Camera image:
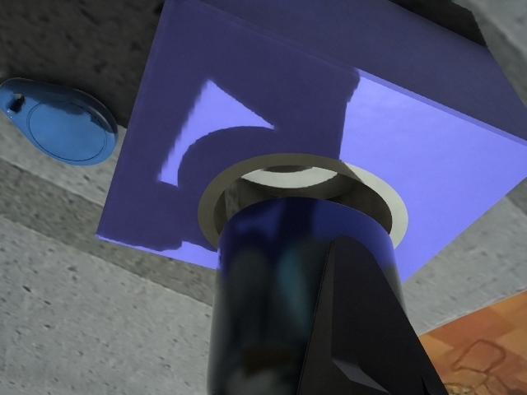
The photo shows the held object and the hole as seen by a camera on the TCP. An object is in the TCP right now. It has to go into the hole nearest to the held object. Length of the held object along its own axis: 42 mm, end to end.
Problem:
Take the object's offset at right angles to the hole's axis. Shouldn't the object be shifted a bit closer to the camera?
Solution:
No
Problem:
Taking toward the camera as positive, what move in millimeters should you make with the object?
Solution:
-1.7 mm
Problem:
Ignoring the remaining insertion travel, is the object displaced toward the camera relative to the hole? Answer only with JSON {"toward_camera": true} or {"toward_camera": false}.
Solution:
{"toward_camera": true}
